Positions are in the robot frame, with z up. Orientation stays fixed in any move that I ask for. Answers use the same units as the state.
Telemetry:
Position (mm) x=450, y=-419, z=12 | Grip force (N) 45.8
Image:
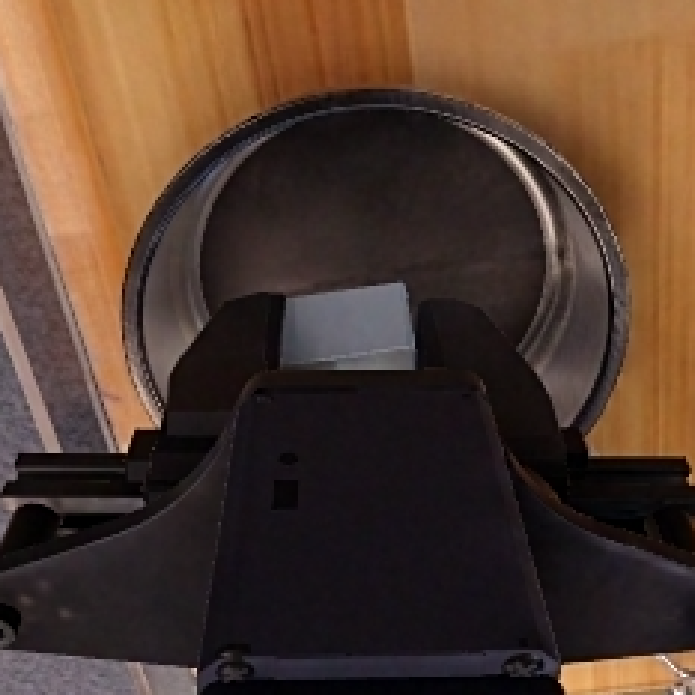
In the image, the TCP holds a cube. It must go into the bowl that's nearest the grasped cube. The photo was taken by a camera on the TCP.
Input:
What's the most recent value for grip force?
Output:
45.8 N
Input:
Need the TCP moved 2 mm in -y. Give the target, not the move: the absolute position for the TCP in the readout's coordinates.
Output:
x=450, y=-421, z=12
